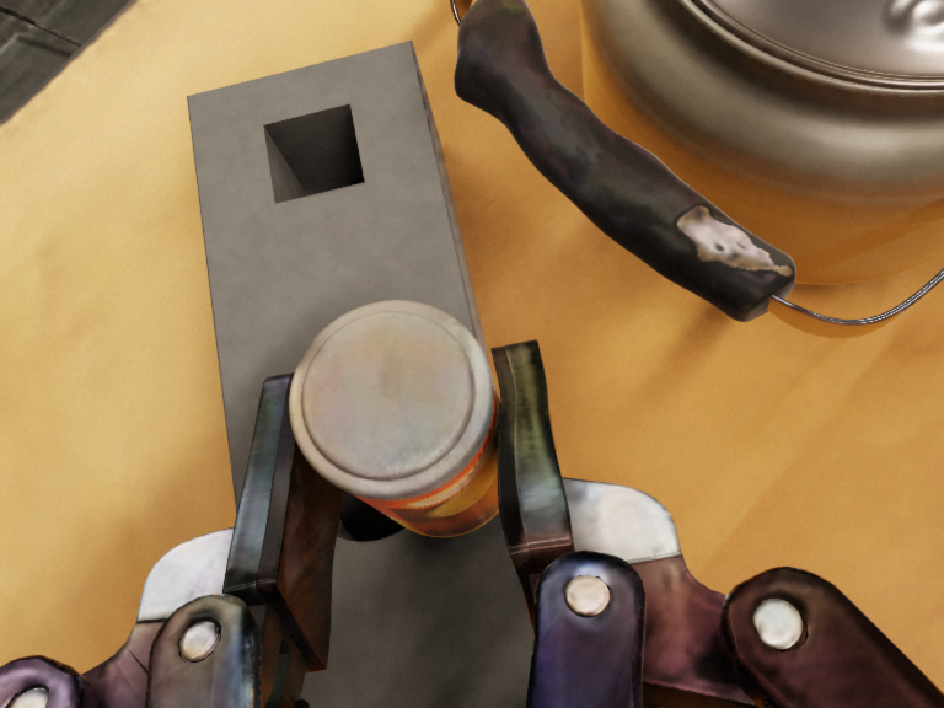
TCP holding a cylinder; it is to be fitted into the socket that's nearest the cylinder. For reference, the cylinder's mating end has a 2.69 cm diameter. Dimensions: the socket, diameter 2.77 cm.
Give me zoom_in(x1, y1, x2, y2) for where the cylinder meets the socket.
zoom_in(170, 218, 660, 708)
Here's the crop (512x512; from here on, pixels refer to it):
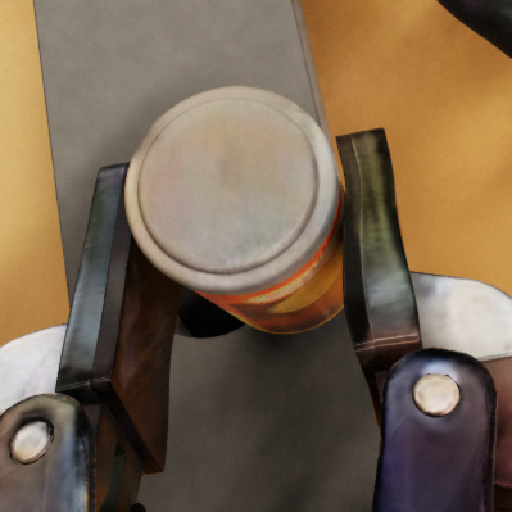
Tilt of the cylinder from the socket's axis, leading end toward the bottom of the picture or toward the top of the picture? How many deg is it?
0.8° down
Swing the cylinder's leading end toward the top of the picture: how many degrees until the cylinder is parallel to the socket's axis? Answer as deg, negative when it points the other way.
0.8
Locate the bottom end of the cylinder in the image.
(287, 257)
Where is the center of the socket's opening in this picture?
(204, 260)
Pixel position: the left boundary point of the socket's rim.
(129, 262)
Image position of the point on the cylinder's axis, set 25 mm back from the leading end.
(262, 226)
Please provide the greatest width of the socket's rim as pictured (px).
156
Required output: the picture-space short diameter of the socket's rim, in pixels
146
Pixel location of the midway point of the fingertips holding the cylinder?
(253, 189)
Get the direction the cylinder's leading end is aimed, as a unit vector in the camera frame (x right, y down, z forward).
[0.12, 0.31, 0.94]
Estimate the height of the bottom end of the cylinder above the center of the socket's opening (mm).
2.5
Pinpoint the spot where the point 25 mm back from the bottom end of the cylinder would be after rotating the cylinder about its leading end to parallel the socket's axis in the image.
(263, 228)
